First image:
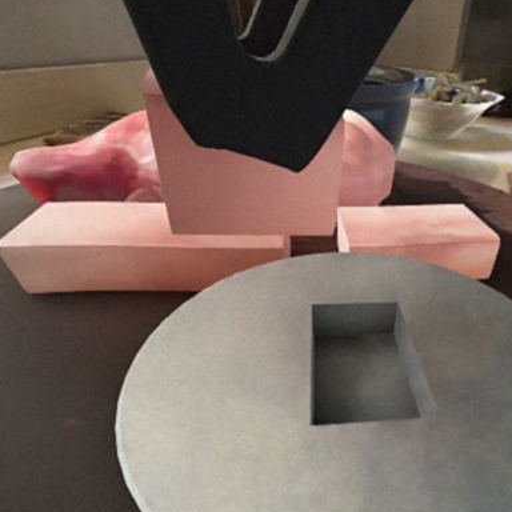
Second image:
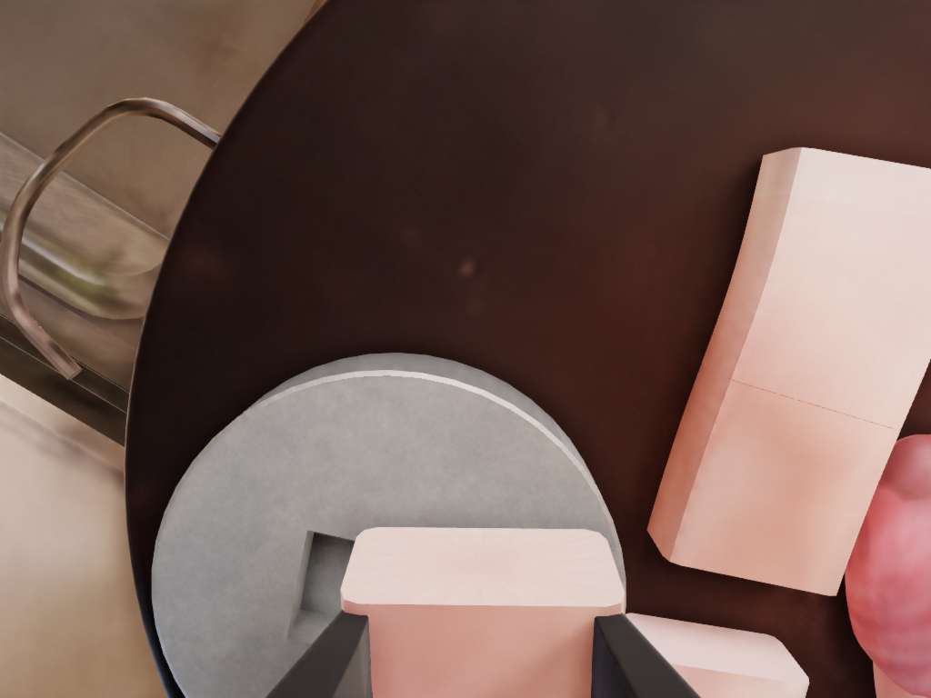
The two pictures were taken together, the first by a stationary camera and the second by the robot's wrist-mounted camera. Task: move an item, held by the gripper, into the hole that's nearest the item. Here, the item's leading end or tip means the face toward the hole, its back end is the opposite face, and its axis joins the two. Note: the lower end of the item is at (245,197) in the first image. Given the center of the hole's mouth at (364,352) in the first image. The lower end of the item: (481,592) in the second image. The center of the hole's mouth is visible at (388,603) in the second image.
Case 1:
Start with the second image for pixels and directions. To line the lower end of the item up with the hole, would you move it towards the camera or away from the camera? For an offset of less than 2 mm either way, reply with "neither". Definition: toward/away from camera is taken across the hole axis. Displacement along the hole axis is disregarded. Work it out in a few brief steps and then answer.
The second image: leading end at (481,592), hole at (388,603)
The first image: leading end at (245,197), hole at (364,352)
Let g be the gap along the axis, d the offset away from the second image's camera, and s the offset to the right in the second image
s ≈ 17.1 mm
In the second image it looks -4.4 mm out along the axis: 0.52 g + 0.85 d - 0.09 s = -4.4
In the first image it looks 29.0 mm out along the axis: 0.74 g + 0.18 d + 0.65 s = 29.0
Solving: g = 29.4 mm, d = -21.3 mm
Final answer: Away
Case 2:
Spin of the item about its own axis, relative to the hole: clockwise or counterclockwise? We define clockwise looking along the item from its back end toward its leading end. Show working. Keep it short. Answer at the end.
Across its leading end, its midline runs from (367,593) to (597,591)
Matched to the hole, that would run from (368,570) to (593,613)
So it's rolled about 13° counterclockwise
Final answer: Counterclockwise
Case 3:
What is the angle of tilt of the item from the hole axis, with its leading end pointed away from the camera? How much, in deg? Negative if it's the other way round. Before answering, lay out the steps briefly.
If it were straight, the item would be seen about 30° from end-on
It's seen about 36° from end-on
Its back end leans 36 - 30 = 6° away from the camera, so its leading end points towards the camera
Final answer: -6
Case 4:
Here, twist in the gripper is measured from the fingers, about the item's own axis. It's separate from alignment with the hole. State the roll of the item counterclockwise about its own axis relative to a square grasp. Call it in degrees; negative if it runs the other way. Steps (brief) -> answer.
Across its leading end, its midline runs from (367,593) to (597,591)
Square in the fingers, that would run from (367,591) to (597,592)
So it's rolled about 1° counterclockwise
Final answer: 1
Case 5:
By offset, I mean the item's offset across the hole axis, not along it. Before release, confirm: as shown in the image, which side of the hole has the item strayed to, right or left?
Right
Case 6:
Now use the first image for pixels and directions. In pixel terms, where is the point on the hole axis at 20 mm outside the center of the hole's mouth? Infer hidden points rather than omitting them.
(368,277)
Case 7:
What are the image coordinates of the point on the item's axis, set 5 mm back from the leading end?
(243,170)
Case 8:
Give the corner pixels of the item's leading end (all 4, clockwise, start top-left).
(174,163), (288,171), (332,241), (173,241)
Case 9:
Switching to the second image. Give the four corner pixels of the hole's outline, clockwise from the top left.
(306,530), (492,567), (467,674), (286,638)
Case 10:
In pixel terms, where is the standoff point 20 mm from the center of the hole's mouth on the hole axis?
(376,663)
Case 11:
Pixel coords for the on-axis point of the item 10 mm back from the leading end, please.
(482,634)
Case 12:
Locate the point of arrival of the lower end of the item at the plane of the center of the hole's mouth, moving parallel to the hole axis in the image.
(478,516)
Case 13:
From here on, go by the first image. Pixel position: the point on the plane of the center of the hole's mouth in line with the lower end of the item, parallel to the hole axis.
(266,318)
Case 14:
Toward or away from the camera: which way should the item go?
Toward the camera
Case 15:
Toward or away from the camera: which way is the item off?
Away from the camera
